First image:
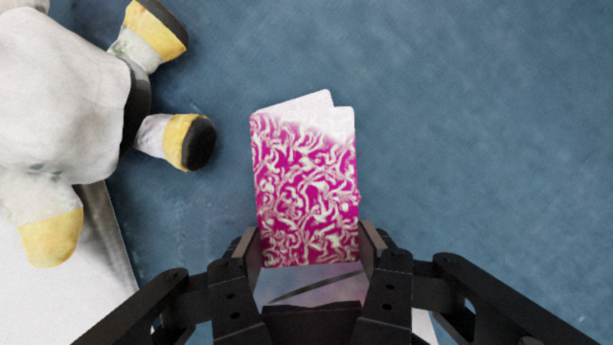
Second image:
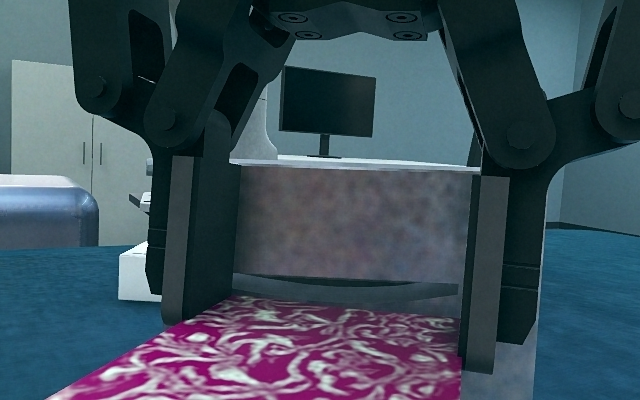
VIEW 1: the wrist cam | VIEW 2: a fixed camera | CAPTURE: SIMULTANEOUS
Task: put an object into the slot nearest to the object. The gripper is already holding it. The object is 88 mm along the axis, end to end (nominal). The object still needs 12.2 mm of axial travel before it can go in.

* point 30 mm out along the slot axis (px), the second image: [343, 327]
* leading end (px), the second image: [341, 306]
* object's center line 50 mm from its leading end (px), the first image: [305, 178]
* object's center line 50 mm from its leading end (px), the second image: [269, 394]
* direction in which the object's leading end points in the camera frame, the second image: [0.26, -0.09, 0.96]
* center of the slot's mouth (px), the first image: [318, 284]
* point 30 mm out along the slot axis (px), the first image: [301, 236]
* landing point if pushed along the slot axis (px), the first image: [317, 284]
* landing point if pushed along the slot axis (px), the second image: [339, 293]
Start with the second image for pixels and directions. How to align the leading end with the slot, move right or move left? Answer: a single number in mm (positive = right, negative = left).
0
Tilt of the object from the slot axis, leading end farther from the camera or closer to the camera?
farther
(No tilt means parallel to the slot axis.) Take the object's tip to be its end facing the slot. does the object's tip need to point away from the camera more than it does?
no
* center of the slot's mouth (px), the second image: [338, 290]
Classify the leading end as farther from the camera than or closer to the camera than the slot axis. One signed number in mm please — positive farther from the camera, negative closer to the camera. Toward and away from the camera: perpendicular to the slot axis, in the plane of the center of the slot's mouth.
1
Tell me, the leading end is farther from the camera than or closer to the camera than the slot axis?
farther
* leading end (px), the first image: [311, 264]
